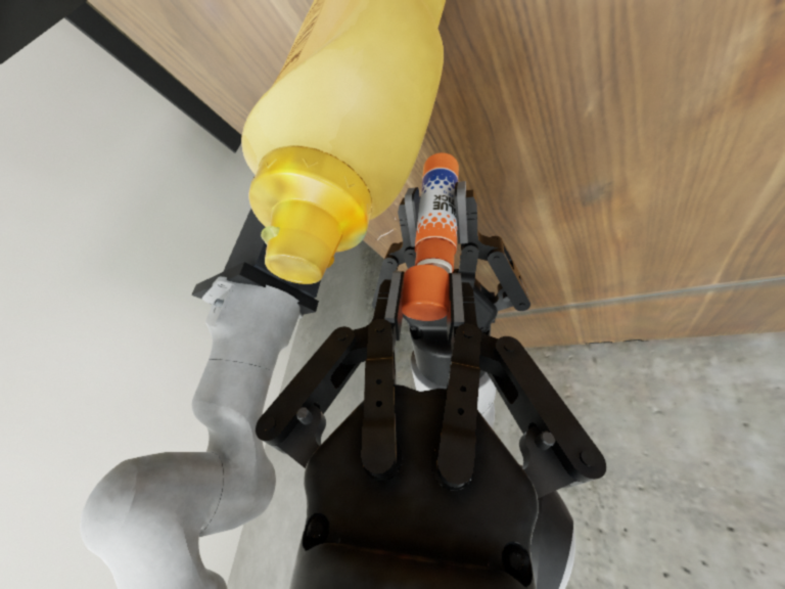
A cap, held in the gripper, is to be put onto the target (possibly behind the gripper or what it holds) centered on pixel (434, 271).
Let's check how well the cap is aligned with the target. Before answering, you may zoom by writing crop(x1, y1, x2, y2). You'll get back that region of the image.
crop(410, 220, 520, 330)
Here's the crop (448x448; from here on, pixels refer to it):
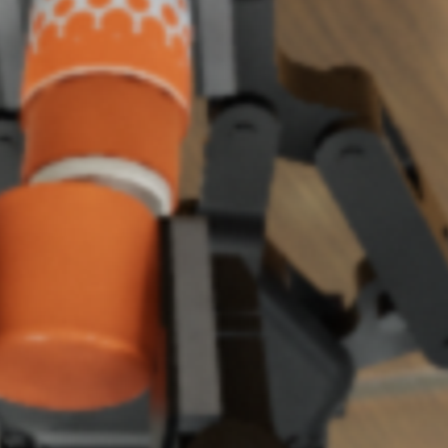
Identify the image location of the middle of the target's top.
(98, 211)
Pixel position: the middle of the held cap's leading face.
(67, 229)
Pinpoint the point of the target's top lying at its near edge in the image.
(101, 171)
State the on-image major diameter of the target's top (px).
144 px
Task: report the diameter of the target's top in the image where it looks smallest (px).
74 px
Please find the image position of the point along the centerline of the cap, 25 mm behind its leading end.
(58, 380)
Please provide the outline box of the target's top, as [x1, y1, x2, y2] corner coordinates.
[27, 171, 171, 246]
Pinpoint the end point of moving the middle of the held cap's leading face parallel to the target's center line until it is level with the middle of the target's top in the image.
(69, 194)
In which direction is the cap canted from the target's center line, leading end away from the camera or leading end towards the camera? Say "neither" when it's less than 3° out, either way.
neither
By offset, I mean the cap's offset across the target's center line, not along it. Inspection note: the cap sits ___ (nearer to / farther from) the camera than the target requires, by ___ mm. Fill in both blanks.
Nearer to, 4.7 mm
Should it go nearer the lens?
No
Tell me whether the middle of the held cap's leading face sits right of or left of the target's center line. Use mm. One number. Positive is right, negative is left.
-4.6
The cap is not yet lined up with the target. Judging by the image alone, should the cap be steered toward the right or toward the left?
Toward the right
